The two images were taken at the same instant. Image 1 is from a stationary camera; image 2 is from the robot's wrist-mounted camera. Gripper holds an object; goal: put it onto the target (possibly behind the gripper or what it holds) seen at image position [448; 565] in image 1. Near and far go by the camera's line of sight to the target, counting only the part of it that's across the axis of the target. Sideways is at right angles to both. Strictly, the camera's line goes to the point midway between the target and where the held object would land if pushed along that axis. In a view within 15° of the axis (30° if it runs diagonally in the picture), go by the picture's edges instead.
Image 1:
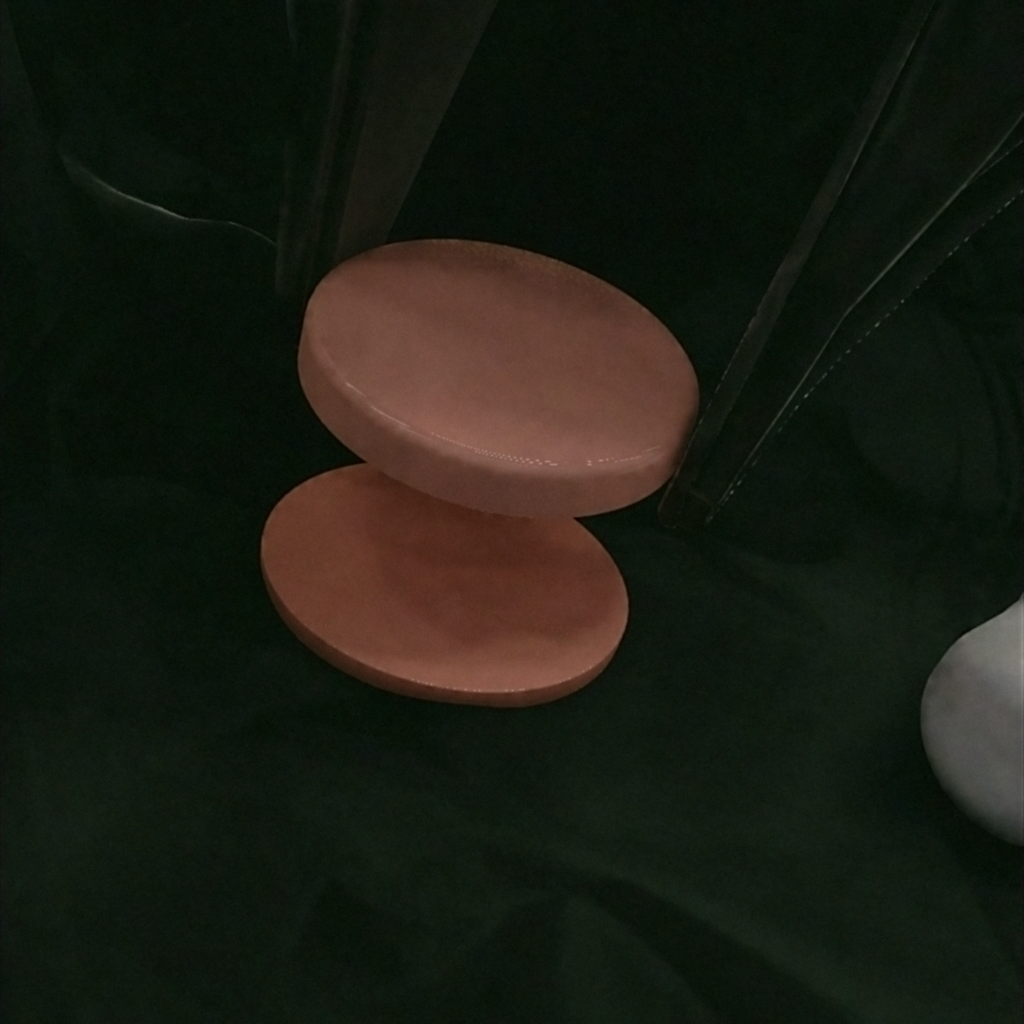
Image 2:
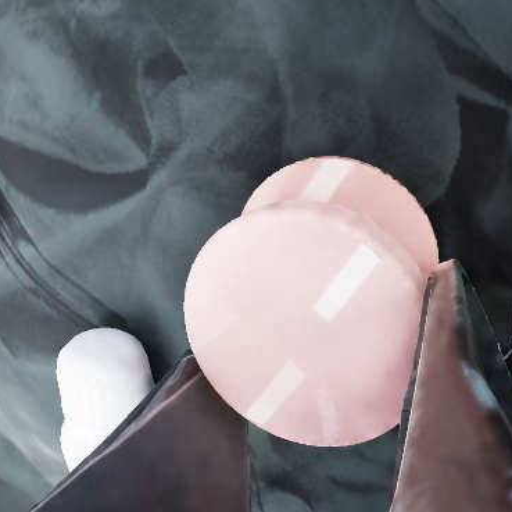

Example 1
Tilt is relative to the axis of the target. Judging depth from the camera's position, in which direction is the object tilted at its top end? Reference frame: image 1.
Toward the camera's position
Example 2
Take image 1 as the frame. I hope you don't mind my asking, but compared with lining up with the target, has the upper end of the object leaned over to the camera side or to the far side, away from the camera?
Camera side
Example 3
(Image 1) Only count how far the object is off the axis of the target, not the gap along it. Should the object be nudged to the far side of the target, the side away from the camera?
No
